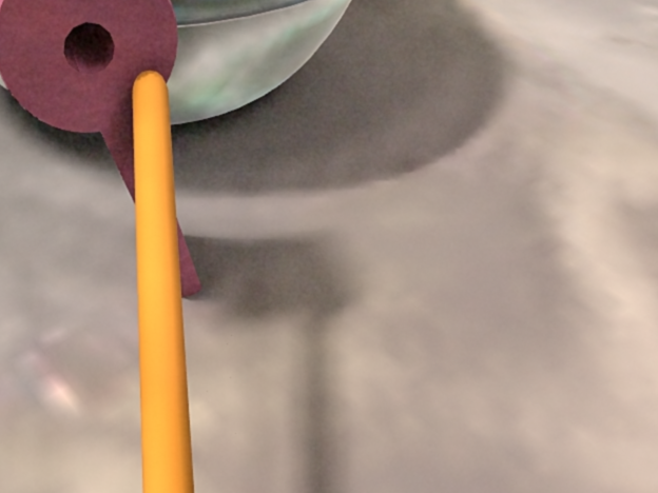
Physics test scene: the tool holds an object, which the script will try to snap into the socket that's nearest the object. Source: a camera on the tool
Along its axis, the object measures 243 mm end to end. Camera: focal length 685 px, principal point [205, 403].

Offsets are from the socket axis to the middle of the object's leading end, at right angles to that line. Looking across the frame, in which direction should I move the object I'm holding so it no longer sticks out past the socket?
To the left.
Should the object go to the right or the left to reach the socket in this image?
The left
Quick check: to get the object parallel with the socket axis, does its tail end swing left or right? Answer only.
Right
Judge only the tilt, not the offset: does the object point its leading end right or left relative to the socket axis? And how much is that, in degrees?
15° right
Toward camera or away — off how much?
9.4 mm away from the camera.
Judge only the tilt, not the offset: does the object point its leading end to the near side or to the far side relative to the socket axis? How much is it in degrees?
9° to the near side
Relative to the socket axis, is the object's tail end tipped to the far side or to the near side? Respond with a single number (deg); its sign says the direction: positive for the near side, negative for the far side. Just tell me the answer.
-9
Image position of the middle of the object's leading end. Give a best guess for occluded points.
[149, 82]
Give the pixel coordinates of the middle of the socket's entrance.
[89, 49]
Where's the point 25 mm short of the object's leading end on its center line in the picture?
[154, 189]
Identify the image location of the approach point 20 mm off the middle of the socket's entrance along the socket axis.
[112, 109]
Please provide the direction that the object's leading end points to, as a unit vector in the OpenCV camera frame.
[-0.07, -0.92, 0.40]
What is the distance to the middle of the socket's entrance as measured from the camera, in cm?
13.7 cm
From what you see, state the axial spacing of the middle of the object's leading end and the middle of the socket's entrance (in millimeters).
1.7
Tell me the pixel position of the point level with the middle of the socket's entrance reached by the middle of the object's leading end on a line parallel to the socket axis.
[147, 77]
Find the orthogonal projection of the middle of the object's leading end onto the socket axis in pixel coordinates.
[91, 53]
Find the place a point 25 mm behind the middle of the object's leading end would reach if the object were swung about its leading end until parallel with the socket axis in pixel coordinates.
[185, 159]
